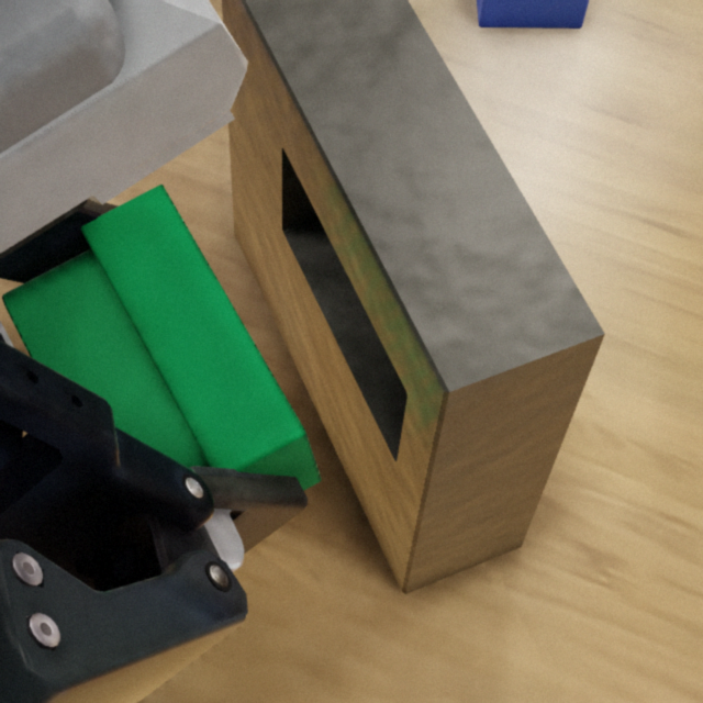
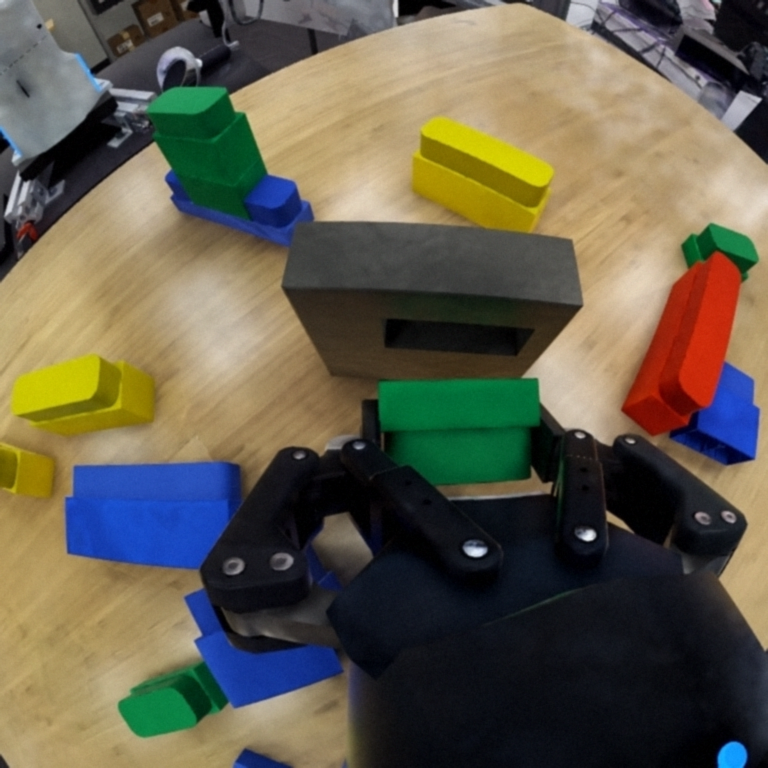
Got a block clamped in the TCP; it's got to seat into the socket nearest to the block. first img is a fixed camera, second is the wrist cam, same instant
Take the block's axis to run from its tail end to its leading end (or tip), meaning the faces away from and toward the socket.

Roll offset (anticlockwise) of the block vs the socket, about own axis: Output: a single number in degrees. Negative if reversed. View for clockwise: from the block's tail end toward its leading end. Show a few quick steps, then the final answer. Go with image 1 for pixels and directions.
Across its leading end, its midline runs from [175, 217] to [315, 458]
Matched to the socket, that would run from [177, 220] to [314, 455]
So it's rolled about 3° clockwise
Final answer: -3

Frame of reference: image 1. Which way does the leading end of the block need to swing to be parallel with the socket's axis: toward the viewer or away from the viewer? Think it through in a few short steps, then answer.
If it were straight, the block would be seen about 81° from end-on
It's seen about 87° from end-on
Its tail end leans 87 - 81 = 6° away from the viewer, so its leading end points toward the viewer
Final answer: Away

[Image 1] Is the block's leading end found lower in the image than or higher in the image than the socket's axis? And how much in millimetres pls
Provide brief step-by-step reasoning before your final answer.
Leading end at [242, 333], socket at [339, 304]
Gap along the axis ≈ 21.7 mm
Pushed straight in, it lands at [339, 299]
Its miss has a component of 5.4 px toward the top of the picture
Scale that way ≈ 4.76 px/mm
Offset = 5.4 / 4.76 = 1.1 mm
Final answer: 1.1 mm higher

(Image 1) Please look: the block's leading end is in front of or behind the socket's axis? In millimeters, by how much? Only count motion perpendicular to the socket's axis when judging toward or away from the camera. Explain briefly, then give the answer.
Image 1: leading end at [242, 333], socket at [339, 304]
Image 2: leading end at [454, 384], socket at [455, 338]
Let g be the gap along the axis, d the offset away from image 1's camera, and s the offset downward in image 1
s ≈ -1.1 mm
In image 1 it looks 20.7 mm out along the axis: 0.97 g + 0.23 d = 20.7
In image 2 it looks 0.0 mm across the axis (right is positive): -0.57 d + 0.82 s = 0.0
Solving: g = 21.7 mm, d = -1.6 mm
Final answer: 1.6 mm in front

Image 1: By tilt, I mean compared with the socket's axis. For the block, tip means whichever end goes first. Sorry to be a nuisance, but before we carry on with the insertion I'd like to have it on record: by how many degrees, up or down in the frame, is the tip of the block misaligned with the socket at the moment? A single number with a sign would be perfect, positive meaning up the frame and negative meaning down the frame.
+9°

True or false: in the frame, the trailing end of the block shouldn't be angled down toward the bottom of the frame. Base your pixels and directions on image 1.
True
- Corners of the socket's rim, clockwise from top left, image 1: [282, 145], [407, 394], [396, 463], [282, 230]
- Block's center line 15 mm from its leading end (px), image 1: [178, 367]
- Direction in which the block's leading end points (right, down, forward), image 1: [0.87, -0.48, 0.12]
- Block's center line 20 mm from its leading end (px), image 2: [456, 433]
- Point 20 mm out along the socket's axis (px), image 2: [454, 382]
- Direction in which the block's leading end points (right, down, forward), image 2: [-0.02, -0.99, 0.13]
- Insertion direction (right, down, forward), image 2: [0.08, -0.95, 0.29]
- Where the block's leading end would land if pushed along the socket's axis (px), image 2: [455, 336]
